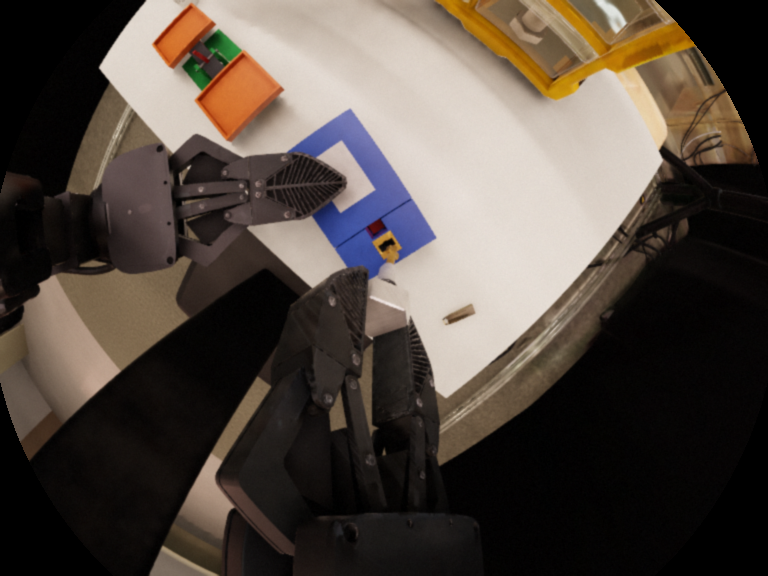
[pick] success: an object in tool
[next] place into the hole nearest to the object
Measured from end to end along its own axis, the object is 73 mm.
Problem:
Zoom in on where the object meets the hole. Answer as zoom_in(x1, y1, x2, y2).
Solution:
zoom_in(350, 200, 450, 300)
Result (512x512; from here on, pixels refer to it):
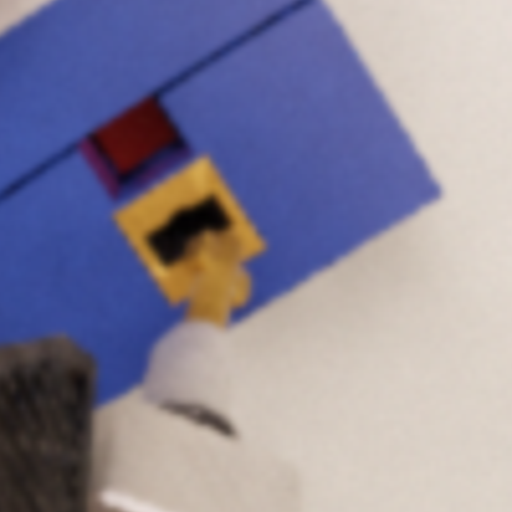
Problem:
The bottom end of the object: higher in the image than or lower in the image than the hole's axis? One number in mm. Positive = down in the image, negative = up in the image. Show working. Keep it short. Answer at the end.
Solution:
Leading end at [226, 236], hole at [189, 231]
Gap along the axis ≈ 14.1 mm
Pushed straight in, it lands at [222, 222]
Its miss has a component of 8.9 px up in the image
Scale that way ≈ 6.16 px/mm
Offset = 8.9 / 6.16 = 1.4 mm
=> -1.4
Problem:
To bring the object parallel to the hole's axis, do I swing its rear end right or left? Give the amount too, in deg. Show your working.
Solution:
Leading end at [226, 236]
50 mm back along its center line: [167, 475]
If it were straight, that would be at [243, 306]
The difference has a component of 72.7 px left
At about 8.39 px/mm, that's 72.7 / 8.39 = 8.7 mm
Its rear end leans asin(8.7 / 50) = 10° that way, so its leading end points right
=> 10° right
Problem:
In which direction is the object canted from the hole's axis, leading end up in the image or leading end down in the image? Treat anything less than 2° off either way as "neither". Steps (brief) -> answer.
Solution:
Leading end at [226, 236]
50 mm back along its center line: [167, 475]
If it were straight, that would be at [243, 306]
The difference has a component of 182.8 px down in the image
At about 8.08 px/mm, that's 182.8 / 8.08 = 22.6 mm
Its rear end leans asin(22.6 / 50) = 27° that way, so its leading end points up in the image
=> Up
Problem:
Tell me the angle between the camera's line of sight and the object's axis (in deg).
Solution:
37
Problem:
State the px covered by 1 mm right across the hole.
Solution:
6.3
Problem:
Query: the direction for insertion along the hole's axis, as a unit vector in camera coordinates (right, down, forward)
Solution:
[0.00, -0.31, 0.95]
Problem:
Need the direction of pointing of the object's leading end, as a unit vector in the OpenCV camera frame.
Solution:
[0.17, -0.70, 0.69]
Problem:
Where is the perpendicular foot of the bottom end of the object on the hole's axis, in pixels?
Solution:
[190, 246]
